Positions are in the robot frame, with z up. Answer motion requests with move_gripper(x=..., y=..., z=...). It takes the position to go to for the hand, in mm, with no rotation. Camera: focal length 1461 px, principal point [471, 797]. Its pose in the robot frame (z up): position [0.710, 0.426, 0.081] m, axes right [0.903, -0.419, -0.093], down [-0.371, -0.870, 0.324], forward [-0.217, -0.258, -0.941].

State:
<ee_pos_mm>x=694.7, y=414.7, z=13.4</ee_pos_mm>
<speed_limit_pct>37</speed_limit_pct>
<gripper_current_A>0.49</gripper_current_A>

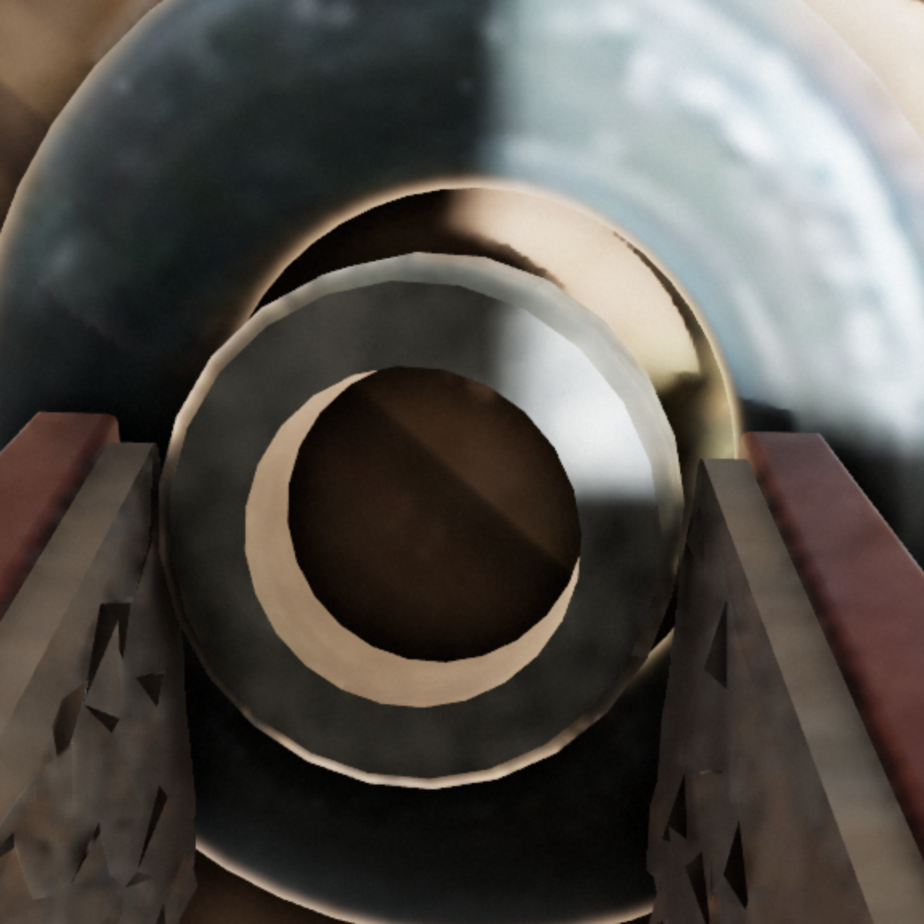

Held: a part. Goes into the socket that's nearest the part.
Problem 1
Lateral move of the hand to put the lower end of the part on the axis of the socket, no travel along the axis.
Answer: move_gripper(x=696.1, y=415.4, z=13.4)
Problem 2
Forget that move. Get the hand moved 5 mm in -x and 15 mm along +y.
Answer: move_gripper(x=689.7, y=429.7, z=13.4)
